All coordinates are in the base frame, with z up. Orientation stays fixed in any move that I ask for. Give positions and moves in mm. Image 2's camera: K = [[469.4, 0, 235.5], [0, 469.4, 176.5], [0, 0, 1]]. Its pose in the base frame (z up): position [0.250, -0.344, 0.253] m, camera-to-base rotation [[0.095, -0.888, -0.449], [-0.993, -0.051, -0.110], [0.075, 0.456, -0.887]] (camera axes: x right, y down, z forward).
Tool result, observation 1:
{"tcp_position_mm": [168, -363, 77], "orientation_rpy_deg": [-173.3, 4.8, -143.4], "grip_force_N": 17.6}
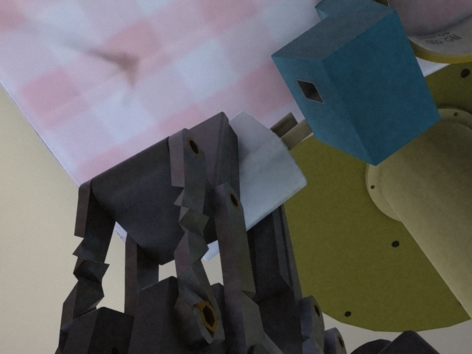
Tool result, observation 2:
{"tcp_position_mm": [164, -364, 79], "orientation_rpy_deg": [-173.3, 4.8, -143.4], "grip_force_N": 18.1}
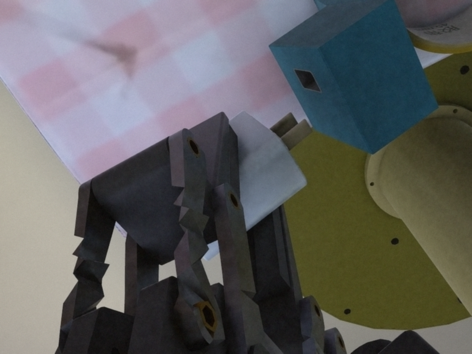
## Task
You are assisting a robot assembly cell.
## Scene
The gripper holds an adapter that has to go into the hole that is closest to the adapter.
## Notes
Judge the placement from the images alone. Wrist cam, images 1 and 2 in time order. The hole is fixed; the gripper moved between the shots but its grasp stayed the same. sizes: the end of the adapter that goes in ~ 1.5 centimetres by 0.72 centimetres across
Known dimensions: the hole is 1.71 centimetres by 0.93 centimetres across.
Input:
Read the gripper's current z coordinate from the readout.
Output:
79
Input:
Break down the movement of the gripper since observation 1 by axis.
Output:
[-4, -1, 2]
